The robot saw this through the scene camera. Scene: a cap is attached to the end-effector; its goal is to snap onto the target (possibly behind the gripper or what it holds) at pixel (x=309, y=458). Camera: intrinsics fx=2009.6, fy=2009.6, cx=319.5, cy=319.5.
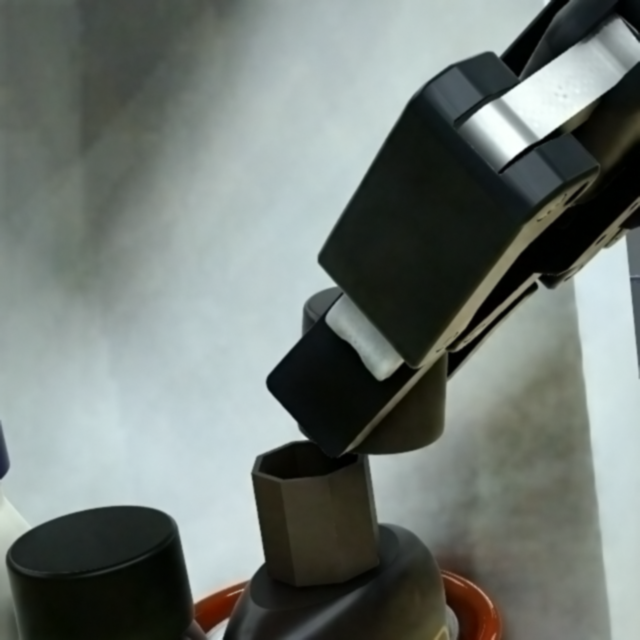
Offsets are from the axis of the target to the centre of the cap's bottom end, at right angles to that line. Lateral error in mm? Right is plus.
13.5 mm

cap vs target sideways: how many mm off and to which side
13.5 mm, right

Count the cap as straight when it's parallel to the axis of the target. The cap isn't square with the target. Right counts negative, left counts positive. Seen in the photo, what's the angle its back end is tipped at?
-9°

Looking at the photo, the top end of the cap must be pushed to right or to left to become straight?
left

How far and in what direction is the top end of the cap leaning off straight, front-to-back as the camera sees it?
3° toward the camera

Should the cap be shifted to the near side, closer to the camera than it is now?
No
